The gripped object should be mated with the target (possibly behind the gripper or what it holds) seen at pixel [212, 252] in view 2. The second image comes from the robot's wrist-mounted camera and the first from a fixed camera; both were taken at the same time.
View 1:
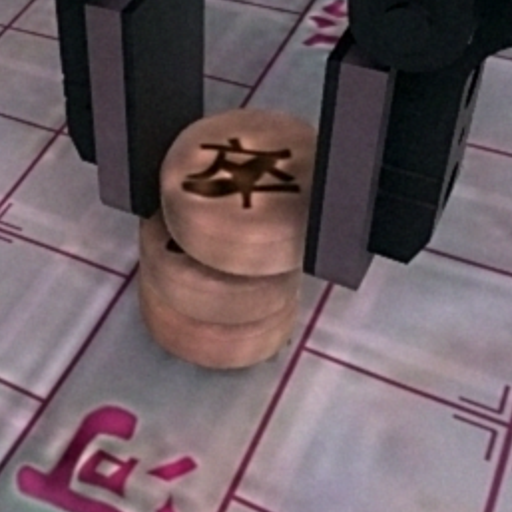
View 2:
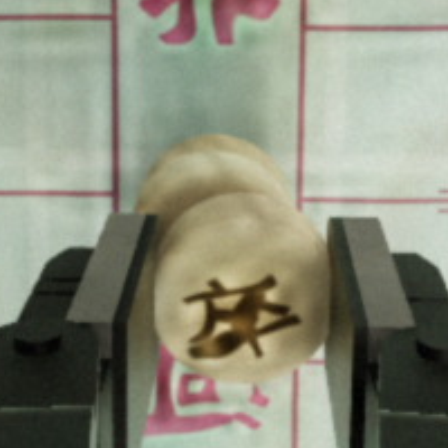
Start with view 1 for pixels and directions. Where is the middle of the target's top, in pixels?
(221,222)

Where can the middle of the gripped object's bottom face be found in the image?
(250,211)

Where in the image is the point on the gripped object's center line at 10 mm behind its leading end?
(249,165)

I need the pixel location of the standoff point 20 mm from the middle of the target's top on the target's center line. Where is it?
(224,122)

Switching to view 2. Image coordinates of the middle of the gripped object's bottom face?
(243,269)

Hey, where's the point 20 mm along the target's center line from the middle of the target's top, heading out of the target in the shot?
(207,316)

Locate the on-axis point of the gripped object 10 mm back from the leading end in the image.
(242,307)

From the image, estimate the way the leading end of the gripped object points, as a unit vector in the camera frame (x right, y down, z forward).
[0.00, -0.29, 0.96]

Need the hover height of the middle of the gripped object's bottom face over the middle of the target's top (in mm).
5 mm

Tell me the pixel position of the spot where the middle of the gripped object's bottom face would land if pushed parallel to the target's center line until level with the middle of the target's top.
(243,255)

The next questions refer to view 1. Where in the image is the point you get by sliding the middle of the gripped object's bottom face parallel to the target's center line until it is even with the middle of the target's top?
(248,234)

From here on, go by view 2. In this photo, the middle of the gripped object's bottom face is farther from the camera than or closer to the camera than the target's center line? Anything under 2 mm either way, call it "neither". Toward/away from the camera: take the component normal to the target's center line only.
neither

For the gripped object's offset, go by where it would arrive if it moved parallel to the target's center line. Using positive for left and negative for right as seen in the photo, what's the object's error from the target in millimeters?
-4 mm

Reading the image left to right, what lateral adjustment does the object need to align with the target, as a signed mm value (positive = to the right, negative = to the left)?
-4 mm

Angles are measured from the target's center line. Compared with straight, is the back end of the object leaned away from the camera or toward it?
Away from the camera

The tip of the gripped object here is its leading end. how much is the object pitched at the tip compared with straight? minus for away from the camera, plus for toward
+5°
